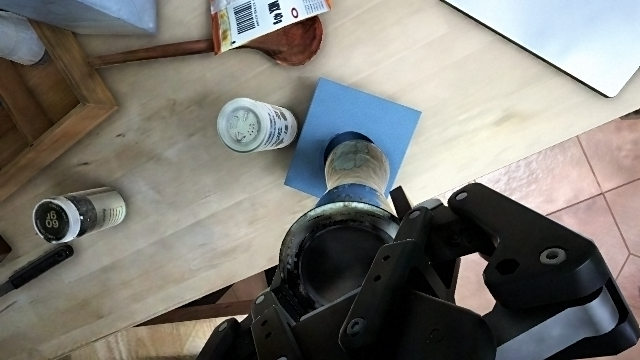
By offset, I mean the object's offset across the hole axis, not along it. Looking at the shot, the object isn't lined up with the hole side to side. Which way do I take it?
Left

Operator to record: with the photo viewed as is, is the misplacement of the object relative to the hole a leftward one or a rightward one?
Rightward

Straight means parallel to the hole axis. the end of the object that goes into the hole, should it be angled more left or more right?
right

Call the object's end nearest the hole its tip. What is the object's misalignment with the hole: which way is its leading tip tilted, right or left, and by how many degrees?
Left, 3 degrees

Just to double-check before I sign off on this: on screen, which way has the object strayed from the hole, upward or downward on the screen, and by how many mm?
Downward, 7 mm

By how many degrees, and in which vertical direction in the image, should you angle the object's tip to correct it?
7° down

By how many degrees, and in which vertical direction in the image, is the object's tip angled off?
7° up
